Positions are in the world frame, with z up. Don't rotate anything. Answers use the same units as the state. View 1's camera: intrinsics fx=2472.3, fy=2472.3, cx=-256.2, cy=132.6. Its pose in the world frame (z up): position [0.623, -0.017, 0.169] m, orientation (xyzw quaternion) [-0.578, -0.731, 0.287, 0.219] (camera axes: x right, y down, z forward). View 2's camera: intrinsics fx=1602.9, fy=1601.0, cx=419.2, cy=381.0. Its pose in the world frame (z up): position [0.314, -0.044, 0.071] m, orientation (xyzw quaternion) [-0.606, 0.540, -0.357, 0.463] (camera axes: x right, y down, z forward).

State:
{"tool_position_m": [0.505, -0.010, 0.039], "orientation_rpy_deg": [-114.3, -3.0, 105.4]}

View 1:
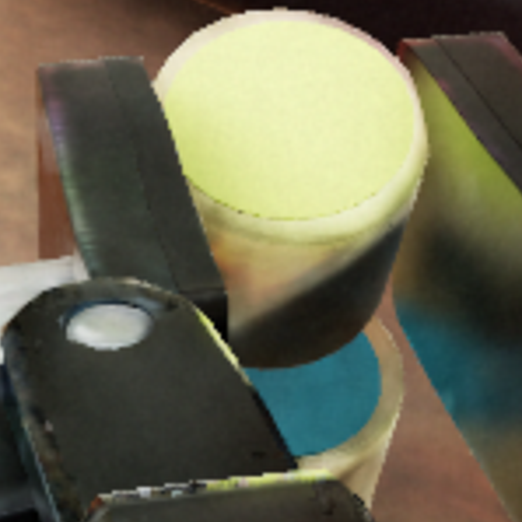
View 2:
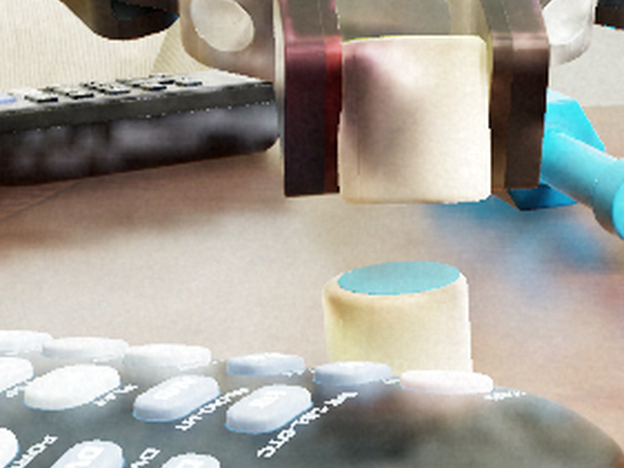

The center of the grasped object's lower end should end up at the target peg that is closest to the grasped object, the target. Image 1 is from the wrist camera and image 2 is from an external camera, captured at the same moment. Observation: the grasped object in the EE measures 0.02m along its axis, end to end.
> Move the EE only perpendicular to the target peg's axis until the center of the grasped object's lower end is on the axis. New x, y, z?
[0.505, -0.006, 0.039]
